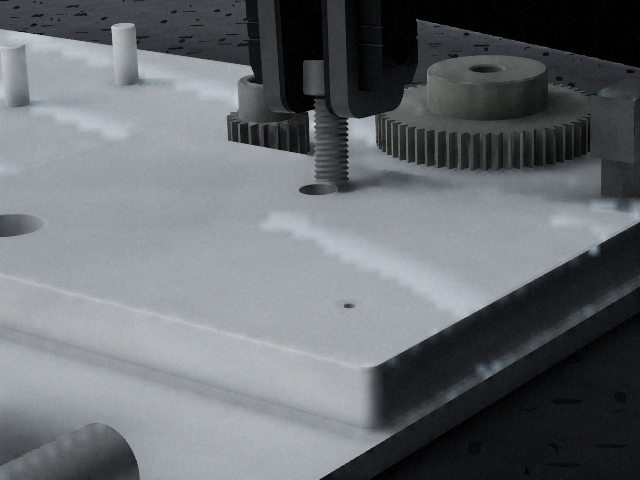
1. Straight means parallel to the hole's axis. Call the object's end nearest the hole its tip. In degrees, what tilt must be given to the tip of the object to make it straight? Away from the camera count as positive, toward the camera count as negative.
+13°
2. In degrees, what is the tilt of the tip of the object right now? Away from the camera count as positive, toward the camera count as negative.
-13°
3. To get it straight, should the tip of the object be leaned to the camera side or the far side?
Lean it 13° to the far side.
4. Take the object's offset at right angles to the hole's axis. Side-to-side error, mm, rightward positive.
3.1 mm
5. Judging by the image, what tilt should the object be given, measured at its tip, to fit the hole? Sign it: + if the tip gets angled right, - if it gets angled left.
2°
